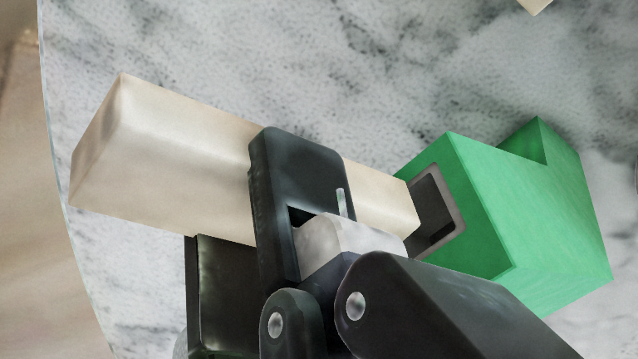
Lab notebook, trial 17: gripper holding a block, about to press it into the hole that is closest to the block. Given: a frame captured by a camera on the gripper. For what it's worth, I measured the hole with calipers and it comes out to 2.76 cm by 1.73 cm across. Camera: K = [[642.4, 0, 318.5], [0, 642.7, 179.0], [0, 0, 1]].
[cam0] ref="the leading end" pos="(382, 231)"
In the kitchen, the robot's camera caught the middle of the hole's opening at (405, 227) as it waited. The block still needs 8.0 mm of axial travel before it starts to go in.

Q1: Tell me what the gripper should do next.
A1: Tilt the block's rear end 7 deg toward the bottom of the picture and 9 deg toward the viewer, pivoting on its leading end. Turn it 4 deg clockwise, as seen from its rear end. Shift the block 2.0 mm toward the top of the picture. Then slide it straight in.
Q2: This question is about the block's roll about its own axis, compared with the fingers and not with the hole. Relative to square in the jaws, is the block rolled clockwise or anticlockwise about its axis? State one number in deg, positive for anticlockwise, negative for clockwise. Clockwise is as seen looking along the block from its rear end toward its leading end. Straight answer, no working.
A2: 5
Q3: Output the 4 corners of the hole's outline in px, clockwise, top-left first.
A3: (359, 226), (430, 171), (456, 228), (380, 281)
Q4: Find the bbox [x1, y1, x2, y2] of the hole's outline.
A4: [359, 171, 456, 281]
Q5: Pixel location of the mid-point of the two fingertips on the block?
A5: (258, 180)
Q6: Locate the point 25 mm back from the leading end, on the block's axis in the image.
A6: (303, 206)
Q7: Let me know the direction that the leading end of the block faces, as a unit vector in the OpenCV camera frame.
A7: [0.79, 0.28, 0.54]
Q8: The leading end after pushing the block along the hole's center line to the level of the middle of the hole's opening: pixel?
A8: (402, 234)
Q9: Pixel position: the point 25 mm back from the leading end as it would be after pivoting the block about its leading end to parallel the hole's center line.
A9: (310, 219)
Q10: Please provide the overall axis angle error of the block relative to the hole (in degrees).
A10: 11 deg
